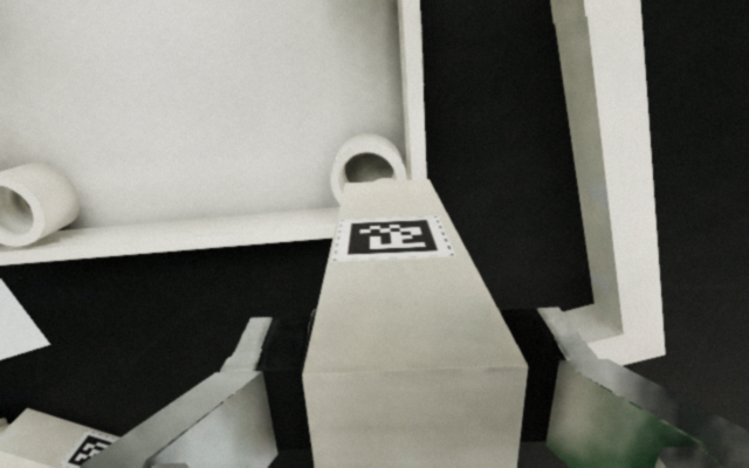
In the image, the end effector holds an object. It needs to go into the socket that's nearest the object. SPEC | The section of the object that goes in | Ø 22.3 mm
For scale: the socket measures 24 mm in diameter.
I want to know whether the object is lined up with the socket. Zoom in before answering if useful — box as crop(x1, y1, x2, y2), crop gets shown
crop(270, 110, 460, 300)
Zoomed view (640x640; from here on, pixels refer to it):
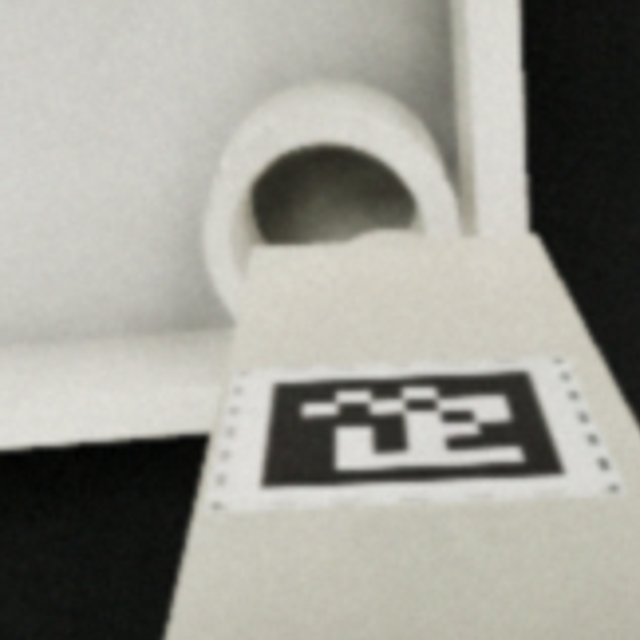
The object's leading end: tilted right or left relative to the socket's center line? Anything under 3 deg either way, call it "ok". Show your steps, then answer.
Leading end at (391, 304)
50 mm back along its center line: (409, 462)
If it were straight, that would be at (410, 463)
The difference has a component of 0.7 px left
At about 10.78 px/mm, that's 0.7 / 10.78 = 0.1 mm
Its back end leans asin(0.1 / 50) = 0° that way
Answer: ok
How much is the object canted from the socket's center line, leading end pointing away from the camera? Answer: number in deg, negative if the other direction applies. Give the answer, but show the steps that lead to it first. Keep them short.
Leading end at (391, 304)
50 mm back along its center line: (409, 462)
If it were straight, that would be at (410, 463)
The difference has a component of 1.3 px closer to the camera
At about 9.87 px/mm, that's 1.3 / 9.87 = 0.1 mm
Its back end leans asin(0.1 / 50) = 0° that way
Answer: 0
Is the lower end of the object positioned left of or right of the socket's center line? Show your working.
Leading end at (391, 304), socket at (328, 239)
Gap along the axis ≈ 4.0 mm
Pushed straight in, it lands at (389, 295)
Its miss has a component of 58.8 px right
Scale that way ≈ 7.84 px/mm
Offset = 58.8 / 7.84 = 7.5 mm
Answer: Right
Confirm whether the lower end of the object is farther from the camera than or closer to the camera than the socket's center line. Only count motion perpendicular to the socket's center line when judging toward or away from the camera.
Farther
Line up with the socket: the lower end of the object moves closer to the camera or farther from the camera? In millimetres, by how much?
7.9 mm closer
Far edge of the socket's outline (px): (333, 331)
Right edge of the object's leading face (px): (471, 300)
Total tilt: 0 deg
